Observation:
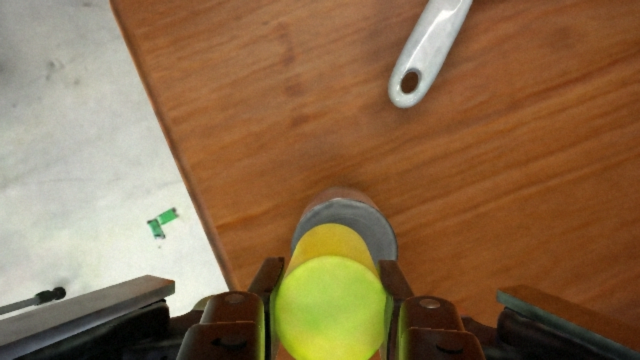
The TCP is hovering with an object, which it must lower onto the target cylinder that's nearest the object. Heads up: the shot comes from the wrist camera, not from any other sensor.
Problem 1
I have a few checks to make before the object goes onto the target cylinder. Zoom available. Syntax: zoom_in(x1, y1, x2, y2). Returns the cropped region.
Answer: zoom_in(200, 100, 440, 340)
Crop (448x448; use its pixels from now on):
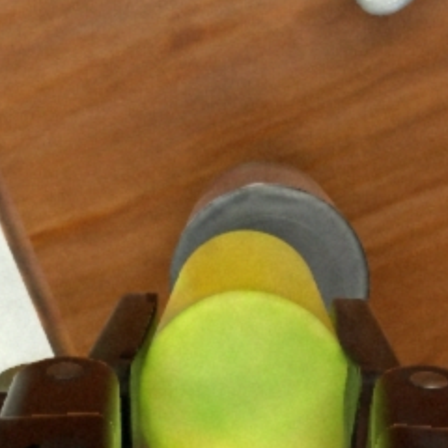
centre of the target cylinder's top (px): (269, 284)
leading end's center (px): (245, 300)
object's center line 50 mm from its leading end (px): (245, 377)
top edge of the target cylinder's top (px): (269, 183)
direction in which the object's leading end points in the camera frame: [0.03, -0.04, 1.00]

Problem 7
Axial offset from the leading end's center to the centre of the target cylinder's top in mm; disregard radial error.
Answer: Can't tell exactly from nearly end-on: about 0 to 10 mm. A side view would settle it.
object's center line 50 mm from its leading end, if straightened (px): (245, 385)
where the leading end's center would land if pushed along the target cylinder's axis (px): (245, 294)

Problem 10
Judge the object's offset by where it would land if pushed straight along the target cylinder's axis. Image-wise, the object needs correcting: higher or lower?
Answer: Higher

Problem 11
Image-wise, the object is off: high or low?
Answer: Low

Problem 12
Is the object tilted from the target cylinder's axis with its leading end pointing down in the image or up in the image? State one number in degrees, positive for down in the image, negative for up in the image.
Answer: 1.5

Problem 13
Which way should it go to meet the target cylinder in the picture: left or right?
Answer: Right

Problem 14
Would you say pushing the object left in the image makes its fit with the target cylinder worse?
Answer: Yes
